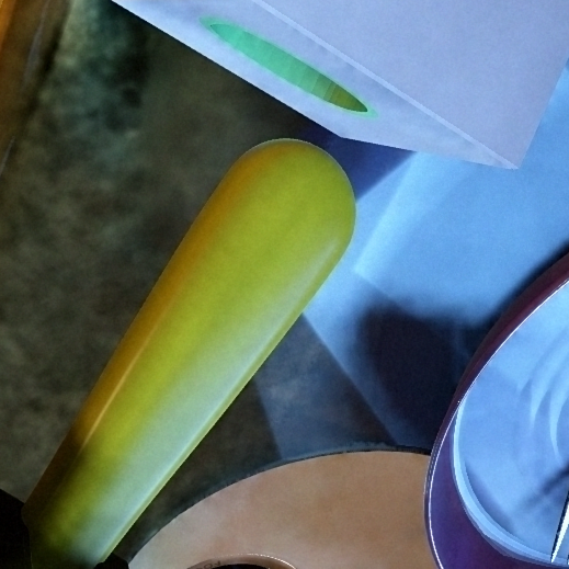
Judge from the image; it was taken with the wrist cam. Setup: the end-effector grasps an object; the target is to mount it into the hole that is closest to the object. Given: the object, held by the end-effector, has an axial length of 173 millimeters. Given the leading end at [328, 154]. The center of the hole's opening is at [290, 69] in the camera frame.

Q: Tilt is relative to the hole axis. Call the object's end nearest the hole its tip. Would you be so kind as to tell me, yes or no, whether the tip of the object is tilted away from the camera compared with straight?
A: Yes
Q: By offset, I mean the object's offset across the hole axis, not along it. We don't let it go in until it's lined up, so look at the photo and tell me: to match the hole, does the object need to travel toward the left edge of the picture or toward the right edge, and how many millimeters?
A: Toward the left edge, 10.3 mm
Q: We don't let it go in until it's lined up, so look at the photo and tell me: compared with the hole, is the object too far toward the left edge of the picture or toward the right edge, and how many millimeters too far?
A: Toward the right edge, 10.3 mm
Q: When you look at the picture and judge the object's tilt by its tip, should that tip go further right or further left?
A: The tip should go further left.
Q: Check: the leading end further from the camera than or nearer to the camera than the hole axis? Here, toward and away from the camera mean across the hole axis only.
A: Nearer
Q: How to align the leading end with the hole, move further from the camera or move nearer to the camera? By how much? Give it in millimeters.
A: Further, 4.2 mm
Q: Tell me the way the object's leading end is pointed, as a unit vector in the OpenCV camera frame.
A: [0.58, -0.81, 0.10]
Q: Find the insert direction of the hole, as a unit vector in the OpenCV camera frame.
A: [0.43, -0.90, 0.08]
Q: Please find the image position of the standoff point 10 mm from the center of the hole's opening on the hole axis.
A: [263, 128]
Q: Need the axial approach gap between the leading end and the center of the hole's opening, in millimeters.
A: 10.1 mm
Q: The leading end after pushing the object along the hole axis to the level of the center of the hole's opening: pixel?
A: [357, 92]
